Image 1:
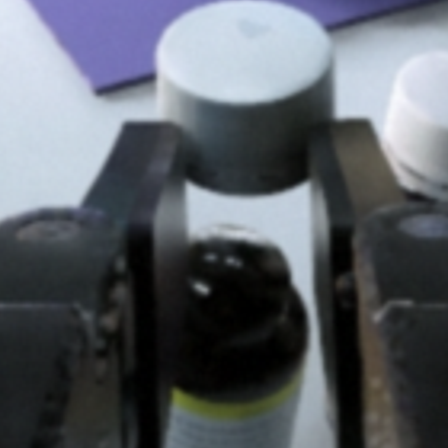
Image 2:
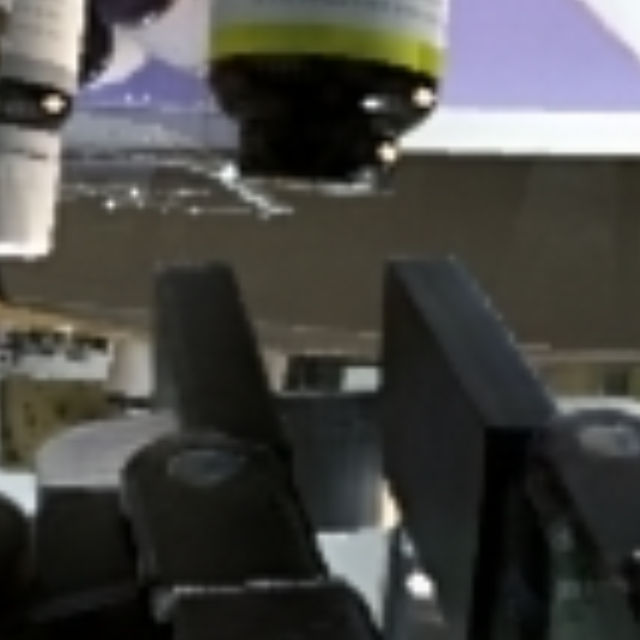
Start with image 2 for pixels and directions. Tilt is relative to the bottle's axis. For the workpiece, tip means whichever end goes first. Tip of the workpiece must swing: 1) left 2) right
2

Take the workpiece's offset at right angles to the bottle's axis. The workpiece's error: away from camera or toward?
Away from the camera.
